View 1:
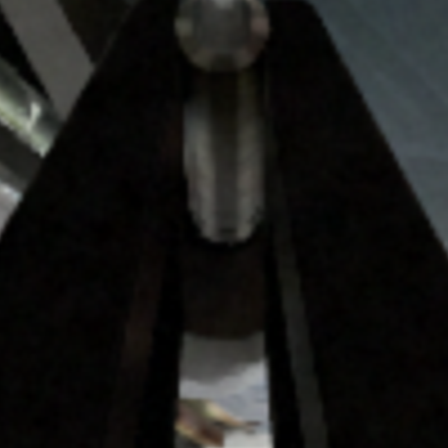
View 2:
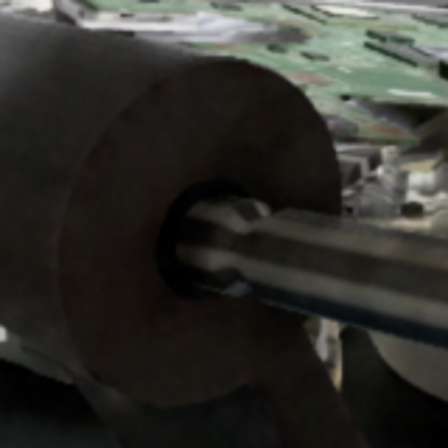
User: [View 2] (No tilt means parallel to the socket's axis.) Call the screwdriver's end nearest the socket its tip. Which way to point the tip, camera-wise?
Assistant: Away from the camera.
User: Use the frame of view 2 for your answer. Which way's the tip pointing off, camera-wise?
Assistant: Toward the camera.
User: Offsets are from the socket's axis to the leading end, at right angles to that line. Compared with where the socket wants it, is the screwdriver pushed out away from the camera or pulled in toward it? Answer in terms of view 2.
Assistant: Pulled in
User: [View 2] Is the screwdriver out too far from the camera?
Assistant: No
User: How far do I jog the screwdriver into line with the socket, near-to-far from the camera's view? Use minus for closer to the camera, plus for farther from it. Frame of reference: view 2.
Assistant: +0.7 mm
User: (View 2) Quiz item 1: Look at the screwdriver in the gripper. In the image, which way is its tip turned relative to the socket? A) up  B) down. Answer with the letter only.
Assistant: B
